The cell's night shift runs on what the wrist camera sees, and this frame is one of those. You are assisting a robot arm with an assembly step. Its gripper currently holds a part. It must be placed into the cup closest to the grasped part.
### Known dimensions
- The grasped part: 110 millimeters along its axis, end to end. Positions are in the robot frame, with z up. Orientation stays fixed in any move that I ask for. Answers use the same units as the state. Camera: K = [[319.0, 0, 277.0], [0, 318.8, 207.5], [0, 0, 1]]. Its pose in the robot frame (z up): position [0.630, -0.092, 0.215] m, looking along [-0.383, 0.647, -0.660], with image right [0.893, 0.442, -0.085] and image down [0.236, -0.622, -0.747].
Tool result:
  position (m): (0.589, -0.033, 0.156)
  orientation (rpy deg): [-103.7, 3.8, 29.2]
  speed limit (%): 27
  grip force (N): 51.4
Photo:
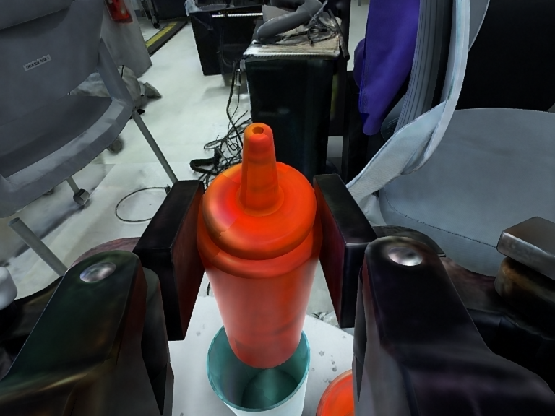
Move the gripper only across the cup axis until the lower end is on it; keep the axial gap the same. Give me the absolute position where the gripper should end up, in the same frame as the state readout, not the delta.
(0.589, -0.041, 0.156)
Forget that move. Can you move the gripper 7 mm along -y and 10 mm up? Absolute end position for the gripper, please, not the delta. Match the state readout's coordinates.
(0.589, -0.040, 0.166)
